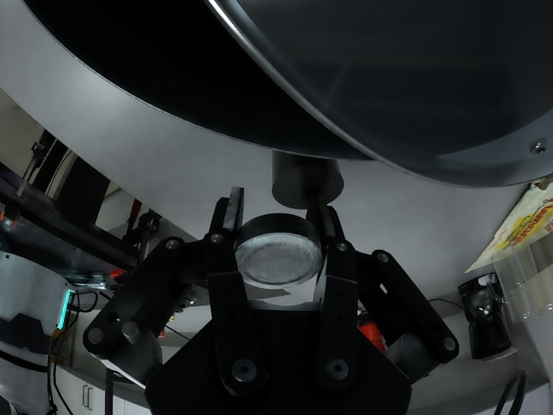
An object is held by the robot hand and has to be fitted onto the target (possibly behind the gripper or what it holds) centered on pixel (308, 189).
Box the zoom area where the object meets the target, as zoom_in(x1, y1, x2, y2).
zoom_in(170, 120, 410, 360)
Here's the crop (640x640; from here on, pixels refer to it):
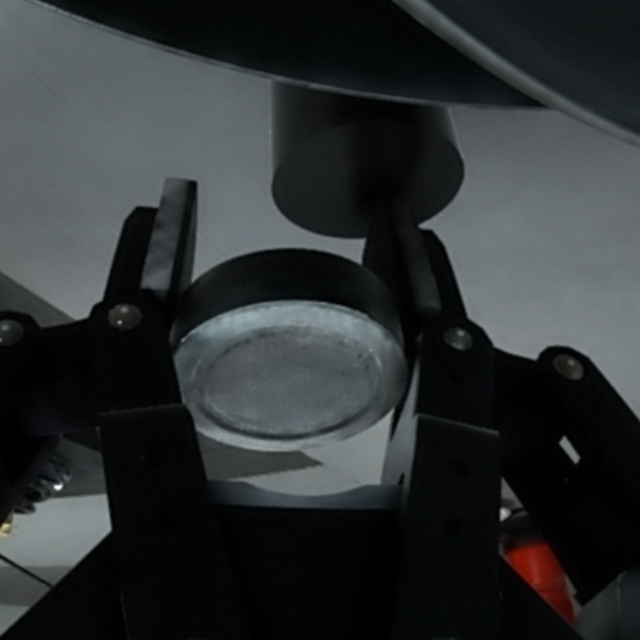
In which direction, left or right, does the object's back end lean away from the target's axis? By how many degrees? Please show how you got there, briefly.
Leading end at (285, 331)
10 mm back along its center line: (287, 375)
If it were straight, that would be at (287, 383)
The difference has a component of 1.5 px right
At about 5.81 px/mm, that's 1.5 / 5.81 = 0.3 mm
Its back end leans asin(0.3 / 10) = 2° that way, so its leading end points left
Answer: 2 degrees right
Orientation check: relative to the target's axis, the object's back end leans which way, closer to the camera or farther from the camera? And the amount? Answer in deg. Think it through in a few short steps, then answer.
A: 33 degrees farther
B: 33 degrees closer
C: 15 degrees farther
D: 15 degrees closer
If it were straight, the object would be seen about 64° from end-on
It's seen about 49° from end-on
Its back end leans 64 - 49 = 15° closer to the camera, so its leading end points farther from the camera
Answer: D
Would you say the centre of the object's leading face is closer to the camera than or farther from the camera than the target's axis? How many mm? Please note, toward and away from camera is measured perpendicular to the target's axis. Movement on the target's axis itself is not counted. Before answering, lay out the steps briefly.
Leading end at (285, 331), target at (369, 186)
Gap along the axis ≈ 33.4 mm
Pushed straight on, it lands at (278, 185)
Its miss has a component of 9.8 px closer to the camera
Scale that way ≈ 2.95 px/mm
Offset = 9.8 / 2.95 = 3.3 mm
Answer: 3.3 mm closer
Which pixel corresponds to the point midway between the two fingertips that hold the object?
(281, 216)
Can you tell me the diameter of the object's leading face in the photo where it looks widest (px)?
226
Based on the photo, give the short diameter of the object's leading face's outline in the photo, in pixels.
149
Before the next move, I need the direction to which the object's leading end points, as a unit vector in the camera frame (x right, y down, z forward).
[-0.04, -0.65, 0.76]
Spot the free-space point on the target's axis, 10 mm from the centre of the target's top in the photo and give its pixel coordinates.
(374, 225)
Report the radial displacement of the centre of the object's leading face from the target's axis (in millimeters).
19.0
